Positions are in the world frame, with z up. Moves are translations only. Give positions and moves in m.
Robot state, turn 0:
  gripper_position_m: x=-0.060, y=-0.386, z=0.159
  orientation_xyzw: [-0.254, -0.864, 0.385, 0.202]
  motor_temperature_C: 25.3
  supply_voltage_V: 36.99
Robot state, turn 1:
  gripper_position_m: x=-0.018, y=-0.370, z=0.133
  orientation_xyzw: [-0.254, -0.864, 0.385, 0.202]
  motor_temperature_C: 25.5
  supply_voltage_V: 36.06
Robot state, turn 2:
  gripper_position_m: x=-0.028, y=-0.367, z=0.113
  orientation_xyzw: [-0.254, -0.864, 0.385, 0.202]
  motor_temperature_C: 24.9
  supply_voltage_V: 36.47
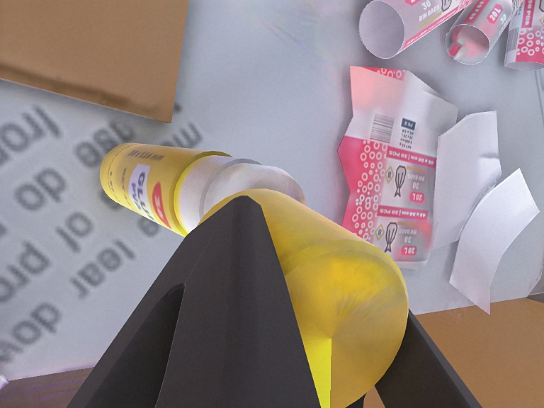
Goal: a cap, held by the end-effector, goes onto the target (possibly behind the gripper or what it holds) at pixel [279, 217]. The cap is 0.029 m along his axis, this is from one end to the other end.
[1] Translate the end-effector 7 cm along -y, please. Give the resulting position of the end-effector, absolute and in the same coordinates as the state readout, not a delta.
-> x=-0.028, y=-0.437, z=0.113
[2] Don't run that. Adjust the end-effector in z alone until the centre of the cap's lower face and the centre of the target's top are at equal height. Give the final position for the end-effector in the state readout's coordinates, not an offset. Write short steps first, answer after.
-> Now at x=-0.028, y=-0.367, z=0.113
Move by x=0.000, y=0.000, z=-0.004
x: -0.028 + 0.000 = -0.028
y: -0.367 + 0.000 = -0.367
z: 0.113 - 0.004 = 0.109
So: x=-0.028, y=-0.367, z=0.109
